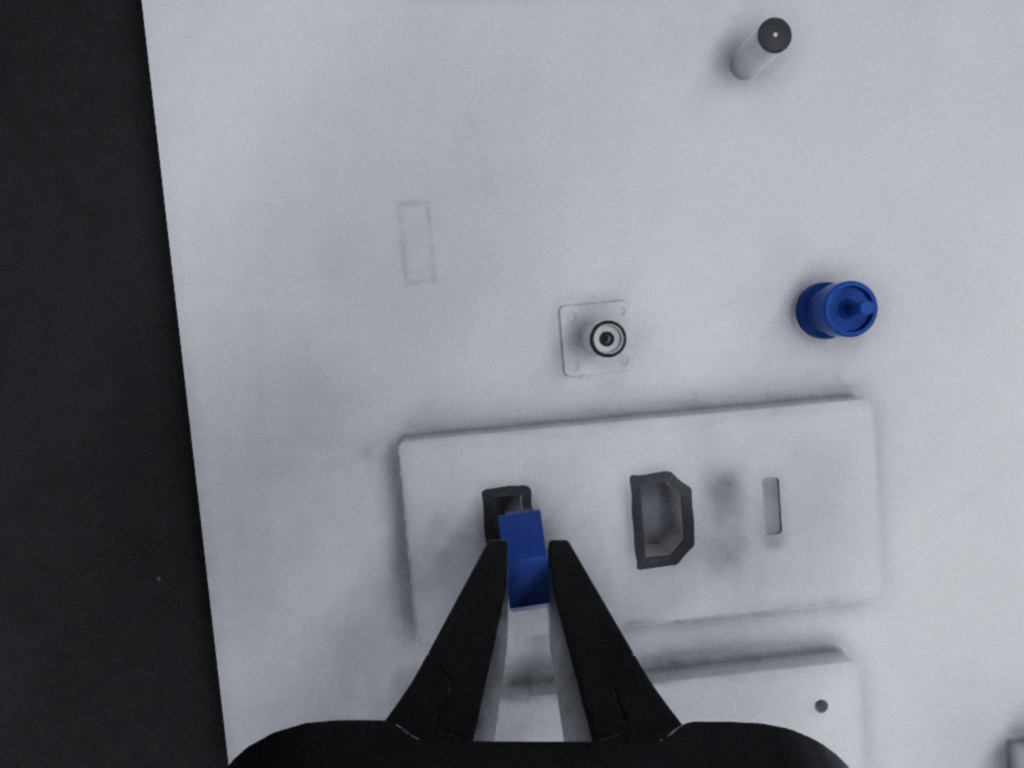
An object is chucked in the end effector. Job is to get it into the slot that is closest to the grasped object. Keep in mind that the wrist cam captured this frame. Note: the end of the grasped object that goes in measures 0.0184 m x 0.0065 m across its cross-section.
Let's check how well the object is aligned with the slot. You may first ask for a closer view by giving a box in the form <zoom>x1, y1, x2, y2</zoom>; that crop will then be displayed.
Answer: <zoom>460, 430, 630, 600</zoom>
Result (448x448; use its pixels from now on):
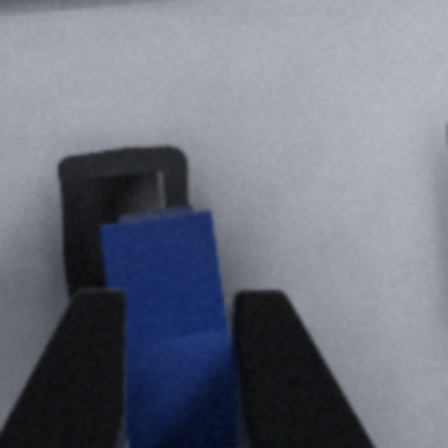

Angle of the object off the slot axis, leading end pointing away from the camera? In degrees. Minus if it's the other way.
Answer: 2

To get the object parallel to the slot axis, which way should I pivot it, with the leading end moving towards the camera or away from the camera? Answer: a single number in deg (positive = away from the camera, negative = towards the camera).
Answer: -2

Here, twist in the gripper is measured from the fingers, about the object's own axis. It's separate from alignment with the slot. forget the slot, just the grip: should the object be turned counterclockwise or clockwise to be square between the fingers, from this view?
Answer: clockwise

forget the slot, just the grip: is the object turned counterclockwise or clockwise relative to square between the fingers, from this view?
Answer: counterclockwise

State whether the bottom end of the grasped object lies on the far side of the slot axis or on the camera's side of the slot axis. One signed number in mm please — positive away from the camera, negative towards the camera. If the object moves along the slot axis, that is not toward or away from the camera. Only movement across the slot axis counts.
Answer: 2.4

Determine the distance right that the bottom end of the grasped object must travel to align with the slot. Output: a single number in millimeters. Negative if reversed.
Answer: -2.8

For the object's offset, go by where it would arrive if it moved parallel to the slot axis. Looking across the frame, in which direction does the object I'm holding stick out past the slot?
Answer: To the right.

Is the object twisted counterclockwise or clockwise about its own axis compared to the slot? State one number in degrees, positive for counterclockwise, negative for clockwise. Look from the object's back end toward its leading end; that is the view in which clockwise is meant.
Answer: 4

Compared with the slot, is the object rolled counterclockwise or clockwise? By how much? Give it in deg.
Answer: counterclockwise, 4 degrees

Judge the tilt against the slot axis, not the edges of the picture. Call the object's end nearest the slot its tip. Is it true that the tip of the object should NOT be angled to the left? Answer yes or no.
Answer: no

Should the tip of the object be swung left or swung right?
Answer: It should be swung left.
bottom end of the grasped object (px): (171, 310)
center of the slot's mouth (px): (131, 278)
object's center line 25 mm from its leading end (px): (178, 393)
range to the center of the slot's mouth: 19.0 cm

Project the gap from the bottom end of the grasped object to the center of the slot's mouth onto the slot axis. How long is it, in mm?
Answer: Unclear when looking along the axis: probably 0 to 9 mm. A look from the side would settle it.
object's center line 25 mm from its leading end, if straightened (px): (196, 399)
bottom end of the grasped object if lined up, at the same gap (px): (135, 293)
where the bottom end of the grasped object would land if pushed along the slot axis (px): (167, 296)
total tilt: 3 degrees
